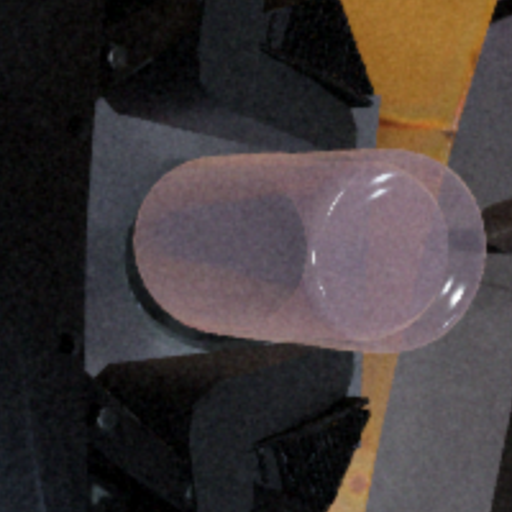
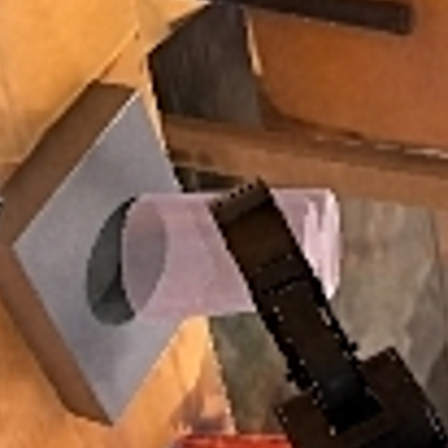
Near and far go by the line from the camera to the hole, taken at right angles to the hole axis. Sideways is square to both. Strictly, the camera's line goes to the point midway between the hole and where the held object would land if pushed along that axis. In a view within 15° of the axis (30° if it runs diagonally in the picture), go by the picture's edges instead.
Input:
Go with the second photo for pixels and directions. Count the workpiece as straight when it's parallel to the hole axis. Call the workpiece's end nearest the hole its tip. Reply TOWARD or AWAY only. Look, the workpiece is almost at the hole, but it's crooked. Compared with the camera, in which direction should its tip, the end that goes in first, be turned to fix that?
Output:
AWAY

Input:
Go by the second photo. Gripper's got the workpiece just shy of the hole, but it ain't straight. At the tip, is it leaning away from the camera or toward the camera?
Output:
Toward

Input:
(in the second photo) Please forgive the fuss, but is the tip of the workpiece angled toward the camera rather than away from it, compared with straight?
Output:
Yes

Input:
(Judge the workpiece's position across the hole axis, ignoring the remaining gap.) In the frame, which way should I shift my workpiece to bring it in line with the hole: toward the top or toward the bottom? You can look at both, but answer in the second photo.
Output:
bottom

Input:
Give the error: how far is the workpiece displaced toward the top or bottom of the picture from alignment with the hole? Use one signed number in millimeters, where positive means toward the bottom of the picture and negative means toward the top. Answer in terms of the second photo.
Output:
-3.5 mm

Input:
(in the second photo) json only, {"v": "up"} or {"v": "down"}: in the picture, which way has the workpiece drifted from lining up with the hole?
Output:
{"v": "up"}

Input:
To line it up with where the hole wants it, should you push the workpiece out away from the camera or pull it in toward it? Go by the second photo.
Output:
Push out

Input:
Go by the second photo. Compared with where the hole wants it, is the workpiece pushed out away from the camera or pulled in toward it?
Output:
Pulled in

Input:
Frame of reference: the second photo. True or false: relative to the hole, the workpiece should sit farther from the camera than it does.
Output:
True

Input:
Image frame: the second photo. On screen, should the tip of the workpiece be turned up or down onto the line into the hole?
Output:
up
